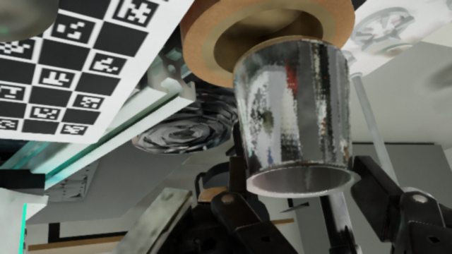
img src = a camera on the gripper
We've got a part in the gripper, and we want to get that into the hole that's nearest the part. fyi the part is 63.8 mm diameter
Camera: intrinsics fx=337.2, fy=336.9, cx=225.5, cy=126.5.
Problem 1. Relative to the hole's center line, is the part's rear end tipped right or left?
Left
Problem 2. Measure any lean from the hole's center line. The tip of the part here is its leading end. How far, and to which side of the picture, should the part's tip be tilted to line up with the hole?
8° to the left
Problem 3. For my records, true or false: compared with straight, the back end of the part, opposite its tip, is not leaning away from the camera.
True
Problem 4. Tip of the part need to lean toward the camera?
Yes
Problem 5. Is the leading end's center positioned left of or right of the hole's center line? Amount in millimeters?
Right, 8.5 mm
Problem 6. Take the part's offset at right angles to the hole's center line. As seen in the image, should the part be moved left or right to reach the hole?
Left
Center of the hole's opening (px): x=267, y=47
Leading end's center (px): x=288, y=67
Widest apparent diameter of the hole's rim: 112 px
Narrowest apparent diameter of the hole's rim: 62 px
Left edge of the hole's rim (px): x=215, y=61
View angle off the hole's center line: 57°
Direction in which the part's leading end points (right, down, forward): [0.01, -0.90, 0.43]
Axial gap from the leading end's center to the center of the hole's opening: 16.8 mm
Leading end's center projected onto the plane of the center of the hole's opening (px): x=282, y=43
